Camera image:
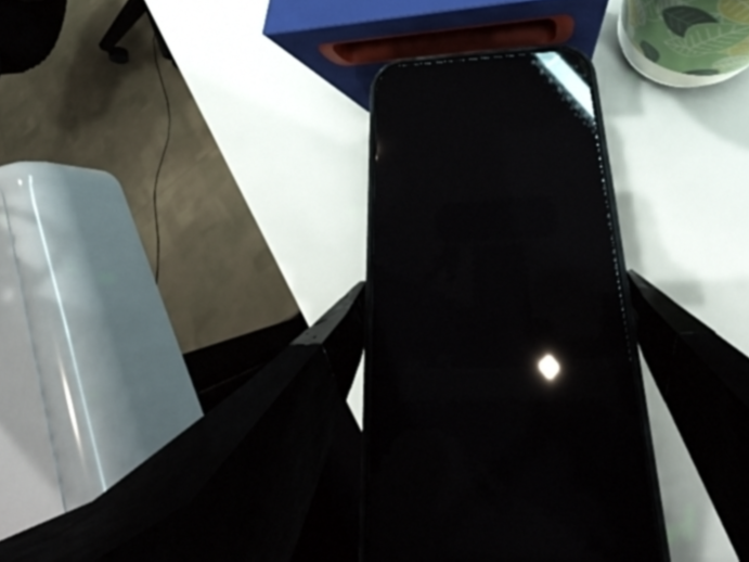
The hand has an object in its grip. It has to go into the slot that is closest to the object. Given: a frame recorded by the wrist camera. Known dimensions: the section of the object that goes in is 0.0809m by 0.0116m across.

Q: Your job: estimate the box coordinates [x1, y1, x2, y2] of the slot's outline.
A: [332, 19, 556, 63]
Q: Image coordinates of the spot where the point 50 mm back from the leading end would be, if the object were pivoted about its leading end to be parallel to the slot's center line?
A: (478, 190)
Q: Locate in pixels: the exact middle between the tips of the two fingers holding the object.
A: (493, 292)
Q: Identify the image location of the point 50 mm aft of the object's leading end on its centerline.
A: (487, 191)
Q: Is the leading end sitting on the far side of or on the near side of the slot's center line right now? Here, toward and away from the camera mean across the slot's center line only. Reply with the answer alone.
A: far side
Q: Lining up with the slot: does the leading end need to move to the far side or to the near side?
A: near side
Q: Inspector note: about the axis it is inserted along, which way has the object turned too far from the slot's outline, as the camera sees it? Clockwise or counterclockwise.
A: clockwise
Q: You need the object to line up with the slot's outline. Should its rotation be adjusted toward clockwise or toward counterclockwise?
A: It should be adjusted toward counterclockwise.
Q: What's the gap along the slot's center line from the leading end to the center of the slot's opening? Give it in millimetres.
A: 4 mm
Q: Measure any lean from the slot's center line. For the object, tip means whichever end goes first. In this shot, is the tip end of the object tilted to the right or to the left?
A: It's tilted to the left.
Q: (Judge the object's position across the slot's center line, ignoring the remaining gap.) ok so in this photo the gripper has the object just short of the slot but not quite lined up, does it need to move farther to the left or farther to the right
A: farther to the left
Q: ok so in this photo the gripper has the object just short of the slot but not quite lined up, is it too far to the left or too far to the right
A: too far to the right
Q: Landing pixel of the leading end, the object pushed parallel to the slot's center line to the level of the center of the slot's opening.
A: (478, 47)
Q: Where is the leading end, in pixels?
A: (478, 56)
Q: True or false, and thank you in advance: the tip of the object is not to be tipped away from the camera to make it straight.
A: False
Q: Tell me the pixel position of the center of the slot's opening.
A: (439, 43)
